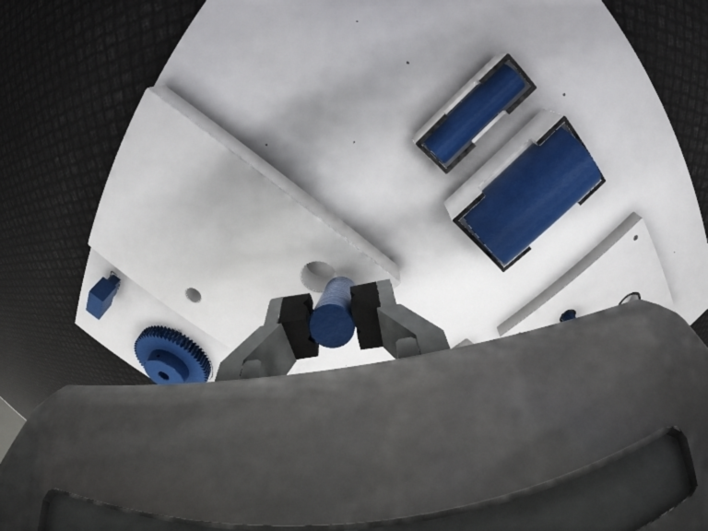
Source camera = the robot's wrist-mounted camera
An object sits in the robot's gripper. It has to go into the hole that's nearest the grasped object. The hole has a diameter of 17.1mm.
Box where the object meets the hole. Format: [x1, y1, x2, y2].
[230, 220, 430, 420]
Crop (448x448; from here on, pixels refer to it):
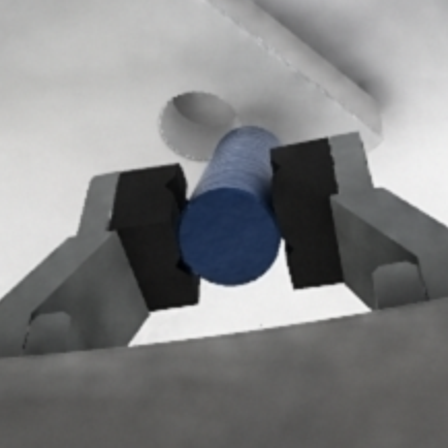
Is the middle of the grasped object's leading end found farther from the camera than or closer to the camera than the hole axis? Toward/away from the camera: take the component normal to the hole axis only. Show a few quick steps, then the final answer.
Leading end at (250, 161), hole at (199, 128)
Gap along the axis ≈ 6.9 mm
Pushed straight in, it lands at (253, 142)
Its miss has a component of 4.3 px farther from the camera
Scale that way ≈ 3.82 px/mm
Offset = 4.3 / 3.82 = 1.1 mm
Answer: Farther
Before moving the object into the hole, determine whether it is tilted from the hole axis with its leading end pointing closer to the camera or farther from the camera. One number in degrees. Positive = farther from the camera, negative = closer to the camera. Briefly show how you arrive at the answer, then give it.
Leading end at (250, 161)
30 mm back along its center line: (238, 202)
If it were straight, that would be at (236, 262)
The difference has a component of 50.1 px closer to the camera
At about 4.27 px/mm, that's 50.1 / 4.27 = 11.7 mm
Its rear end leans asin(11.7 / 30) = 23° that way, so its leading end points farther from the camera
Answer: 23
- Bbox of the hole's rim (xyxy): [158, 93, 240, 161]
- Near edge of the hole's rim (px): (205, 93)
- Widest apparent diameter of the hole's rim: 82 px
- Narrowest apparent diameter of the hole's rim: 67 px
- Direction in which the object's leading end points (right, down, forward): [0.03, -0.15, 0.99]
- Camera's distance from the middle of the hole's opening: 16.5 cm
